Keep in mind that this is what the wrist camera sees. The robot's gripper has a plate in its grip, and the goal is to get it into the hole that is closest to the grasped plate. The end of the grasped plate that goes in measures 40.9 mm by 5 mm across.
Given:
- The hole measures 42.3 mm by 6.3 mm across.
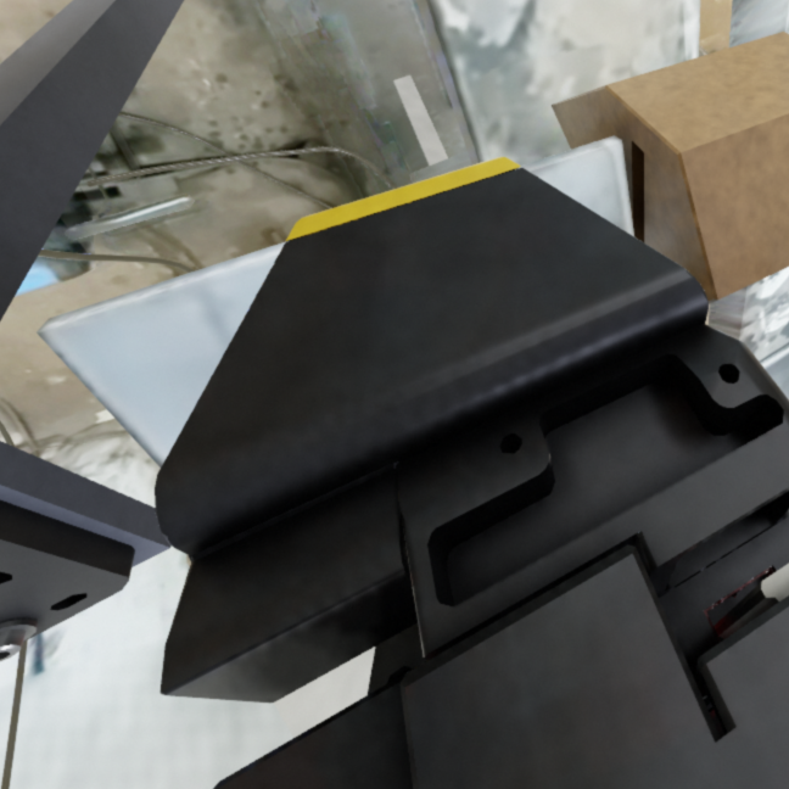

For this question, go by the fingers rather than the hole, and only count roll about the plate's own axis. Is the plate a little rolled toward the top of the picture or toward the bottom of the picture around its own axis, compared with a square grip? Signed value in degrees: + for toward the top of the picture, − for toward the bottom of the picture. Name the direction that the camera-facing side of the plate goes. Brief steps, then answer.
Across its leading end, its midline runs from (618, 137) to (637, 262)
Square in the fingers, that would run from (629, 147) to (627, 250)
So it's rolled about 17° toward the top of the picture
Answer: 17

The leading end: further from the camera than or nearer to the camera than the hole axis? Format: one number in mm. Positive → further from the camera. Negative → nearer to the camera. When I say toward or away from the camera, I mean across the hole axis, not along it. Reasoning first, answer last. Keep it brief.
Leading end at (628, 204), hole at (638, 209)
Gap along the axis ≈ 1.3 mm
Pushed straight in, it lands at (632, 202)
Its miss has a component of 3.3 px further from the camera
Scale that way ≈ 1.29 px/mm
Offset = 3.3 / 1.29 = 2.6 mm
Answer: 2.6

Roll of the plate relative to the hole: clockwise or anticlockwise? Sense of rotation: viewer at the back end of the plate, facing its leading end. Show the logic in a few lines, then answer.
Across its leading end, its midline runs from (618, 137) to (637, 262)
Matched to the hole, that would run from (627, 145) to (629, 253)
So it's rolled about 14° anticlockwise
Answer: anticlockwise
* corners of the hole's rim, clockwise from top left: (631, 139), (644, 152), (644, 267), (633, 253)
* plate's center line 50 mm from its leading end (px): (452, 270)
